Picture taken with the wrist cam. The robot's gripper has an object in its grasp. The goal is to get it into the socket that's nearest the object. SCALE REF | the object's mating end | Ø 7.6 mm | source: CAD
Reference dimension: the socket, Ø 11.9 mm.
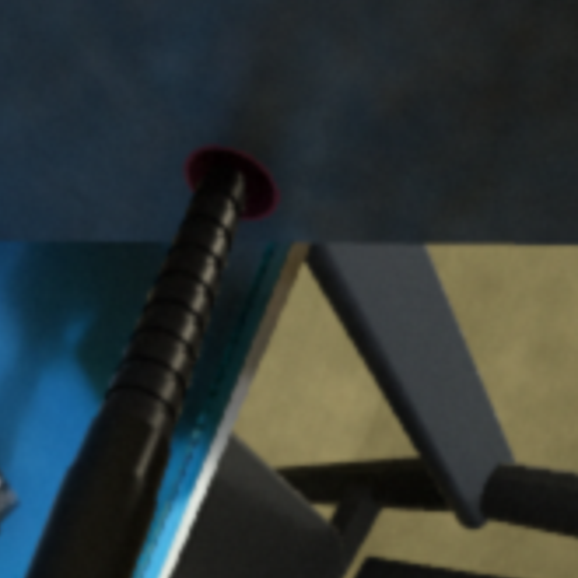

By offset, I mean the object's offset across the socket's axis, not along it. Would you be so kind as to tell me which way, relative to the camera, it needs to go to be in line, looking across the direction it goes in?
Away from the camera
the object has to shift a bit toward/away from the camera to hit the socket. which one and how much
away, 2.1 mm
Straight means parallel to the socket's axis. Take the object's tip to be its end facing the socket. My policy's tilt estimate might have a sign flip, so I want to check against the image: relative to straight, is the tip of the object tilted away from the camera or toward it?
The tip is tilted away from the camera.
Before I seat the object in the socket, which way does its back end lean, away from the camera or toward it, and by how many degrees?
Toward the camera, by 15 degrees.
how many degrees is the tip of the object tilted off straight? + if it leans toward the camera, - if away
-15°
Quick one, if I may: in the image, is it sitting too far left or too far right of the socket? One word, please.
left
